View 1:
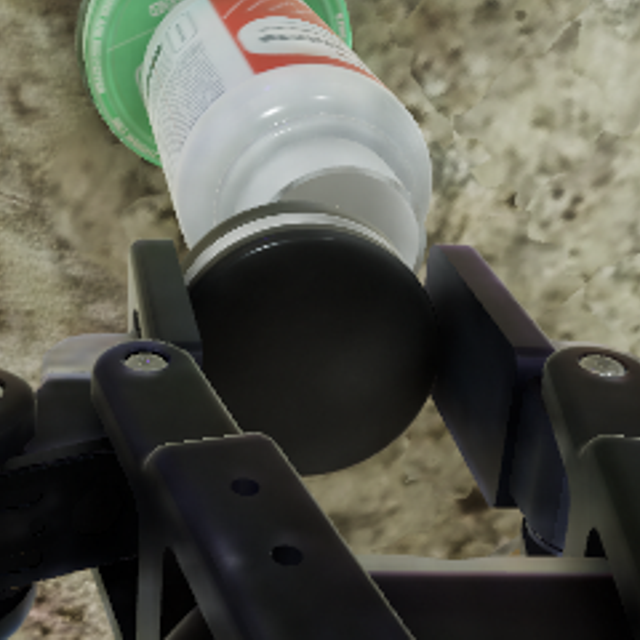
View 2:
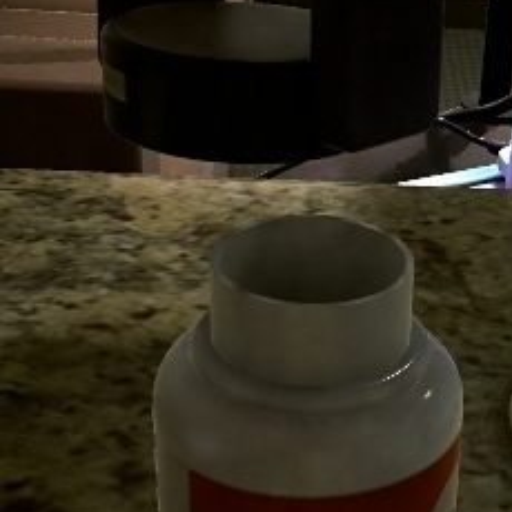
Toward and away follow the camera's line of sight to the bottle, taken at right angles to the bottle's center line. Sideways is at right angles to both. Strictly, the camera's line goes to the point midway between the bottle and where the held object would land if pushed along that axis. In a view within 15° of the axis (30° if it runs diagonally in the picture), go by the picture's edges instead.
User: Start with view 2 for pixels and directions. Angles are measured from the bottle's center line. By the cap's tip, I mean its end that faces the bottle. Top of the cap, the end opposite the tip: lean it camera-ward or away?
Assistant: Camera-ward

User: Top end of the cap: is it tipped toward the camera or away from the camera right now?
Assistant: away

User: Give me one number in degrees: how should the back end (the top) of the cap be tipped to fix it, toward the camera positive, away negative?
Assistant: +5°

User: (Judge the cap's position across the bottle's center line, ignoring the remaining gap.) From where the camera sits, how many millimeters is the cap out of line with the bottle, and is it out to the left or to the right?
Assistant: 11 mm, to the left

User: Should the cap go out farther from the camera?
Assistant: No
